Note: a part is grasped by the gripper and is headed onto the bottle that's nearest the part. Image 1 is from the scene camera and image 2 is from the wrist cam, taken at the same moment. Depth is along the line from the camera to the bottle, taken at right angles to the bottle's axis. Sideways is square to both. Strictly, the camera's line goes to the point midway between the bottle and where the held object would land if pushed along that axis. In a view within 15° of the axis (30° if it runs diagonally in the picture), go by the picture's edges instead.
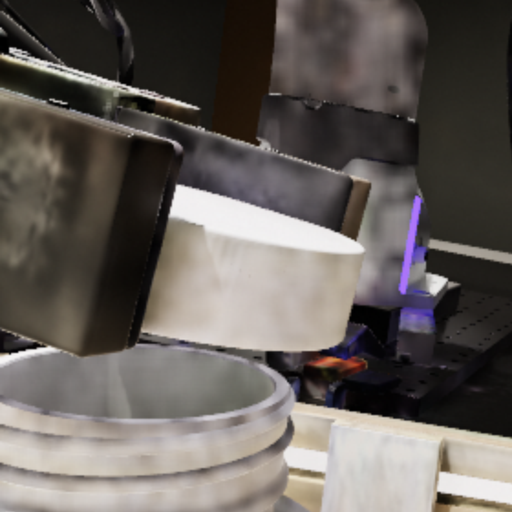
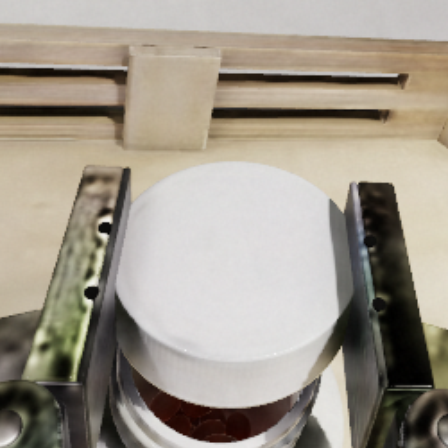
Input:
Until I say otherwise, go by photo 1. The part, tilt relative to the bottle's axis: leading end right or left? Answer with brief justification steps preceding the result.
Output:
Leading end at [176, 299]
10 mm back along its center line: [196, 218]
If it were straight, that would be at [183, 216]
The difference has a component of 13.6 px right
At about 9.26 px/mm, that's 13.6 / 9.26 = 1.5 mm
Its upper end leans asin(1.5 / 10) = 9° that way, so its leading end points left
Final answer: left
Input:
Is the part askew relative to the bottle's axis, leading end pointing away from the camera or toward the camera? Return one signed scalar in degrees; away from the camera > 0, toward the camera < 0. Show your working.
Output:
If it were straight, the part would be seen about 78° from end-on
It's seen about 79° from end-on
Its upper end leans 79 - 78 = 1° away from the camera, so its leading end points toward the camera
Final answer: -1
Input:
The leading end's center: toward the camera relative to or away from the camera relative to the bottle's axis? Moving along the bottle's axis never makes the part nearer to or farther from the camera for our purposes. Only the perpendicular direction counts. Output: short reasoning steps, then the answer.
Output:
Photo 1: leading end at [176, 299], bottle at [144, 378]
Photo 2: leading end at [233, 293], bottle at [221, 344]
Let g be the gap along the axis, d the offset away from photo 1's camera, and s the offset to the right in photo 1
s ≈ 2.7 mm
In photo 1 it looks 9.5 mm out along the axis: 0.96 g + 0.28 d = 9.5
In photo 2 it looks 8.1 mm out along the axis: 0.46 g - 0.65 d + 0.61 s = 8.1
Solving: g = 10.6 mm, d = -2.4 mm
Final answer: toward
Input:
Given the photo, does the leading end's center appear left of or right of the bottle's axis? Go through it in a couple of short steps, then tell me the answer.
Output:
Leading end at [176, 299], bottle at [144, 378]
Gap along the axis ≈ 10.6 mm
Pushed straight on, it lands at [168, 385]
Its miss has a component of 24.6 px right
Scale that way ≈ 9.08 px/mm
Offset = 24.6 / 9.08 = 2.7 mm
Final answer: right
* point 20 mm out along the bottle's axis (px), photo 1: [158, 216]
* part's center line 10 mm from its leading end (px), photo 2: [236, 253]
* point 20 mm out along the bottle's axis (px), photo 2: [238, 282]
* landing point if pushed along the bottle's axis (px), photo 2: [224, 325]
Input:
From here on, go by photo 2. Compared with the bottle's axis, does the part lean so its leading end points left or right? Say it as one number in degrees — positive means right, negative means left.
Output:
6
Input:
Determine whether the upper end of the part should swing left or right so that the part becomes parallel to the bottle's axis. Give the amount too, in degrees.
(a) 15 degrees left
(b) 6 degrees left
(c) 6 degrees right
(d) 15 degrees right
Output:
c
